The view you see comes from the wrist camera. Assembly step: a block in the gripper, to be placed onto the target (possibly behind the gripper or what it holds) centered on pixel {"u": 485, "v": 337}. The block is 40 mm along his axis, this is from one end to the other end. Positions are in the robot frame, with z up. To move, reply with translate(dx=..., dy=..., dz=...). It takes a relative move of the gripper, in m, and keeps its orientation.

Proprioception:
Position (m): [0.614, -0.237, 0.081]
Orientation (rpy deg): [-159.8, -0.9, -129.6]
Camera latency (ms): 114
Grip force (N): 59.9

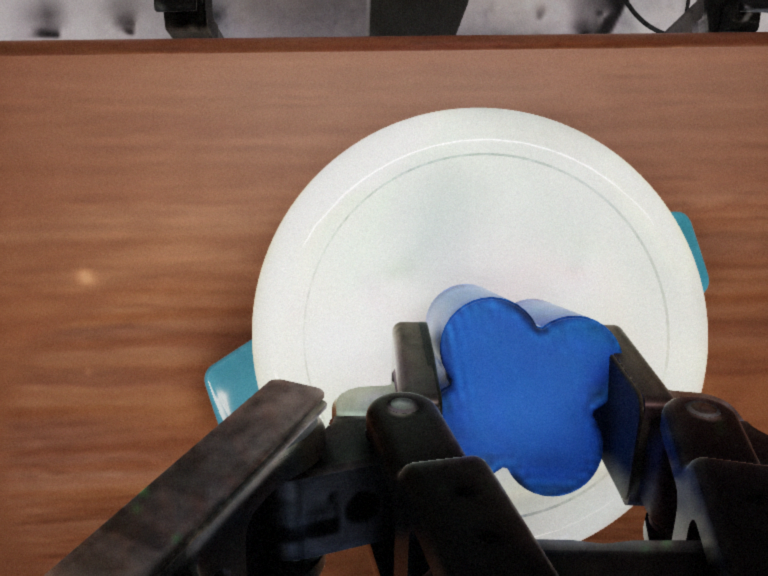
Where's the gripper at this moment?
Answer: [0.614, -0.237, 0.081]
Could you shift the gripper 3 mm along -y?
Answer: translate(dx=0.000, dy=-0.003, dz=0.000)
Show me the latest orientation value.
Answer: [-159.8, -0.9, -129.6]
